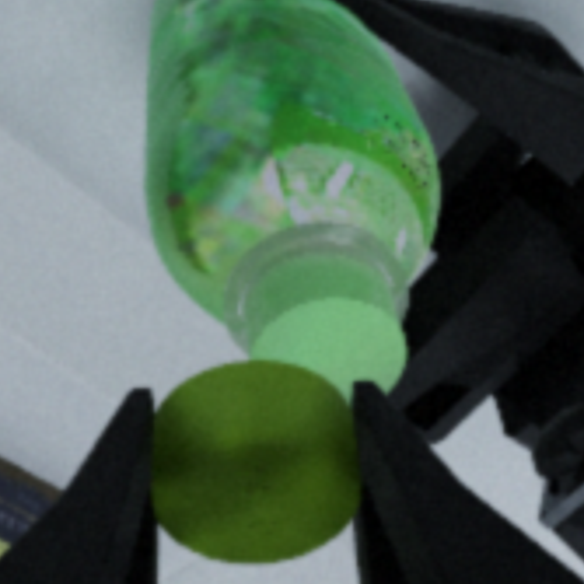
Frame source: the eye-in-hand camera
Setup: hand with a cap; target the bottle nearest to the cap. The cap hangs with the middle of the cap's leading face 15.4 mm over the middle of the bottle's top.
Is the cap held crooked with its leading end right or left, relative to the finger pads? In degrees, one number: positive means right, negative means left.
-1

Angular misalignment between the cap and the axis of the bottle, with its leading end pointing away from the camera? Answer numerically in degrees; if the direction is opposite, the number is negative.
-1

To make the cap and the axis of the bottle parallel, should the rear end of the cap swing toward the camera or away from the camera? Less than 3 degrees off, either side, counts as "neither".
neither

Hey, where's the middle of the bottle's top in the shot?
[329, 362]

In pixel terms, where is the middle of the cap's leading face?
[252, 435]

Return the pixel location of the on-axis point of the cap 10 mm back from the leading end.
[256, 487]

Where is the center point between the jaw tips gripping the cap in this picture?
[252, 416]

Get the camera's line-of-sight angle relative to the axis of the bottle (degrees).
42

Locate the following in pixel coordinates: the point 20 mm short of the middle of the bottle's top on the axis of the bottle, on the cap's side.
[346, 452]

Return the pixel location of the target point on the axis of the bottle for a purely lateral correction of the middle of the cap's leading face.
[342, 430]

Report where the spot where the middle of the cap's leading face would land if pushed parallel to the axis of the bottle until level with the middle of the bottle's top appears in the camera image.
[246, 367]
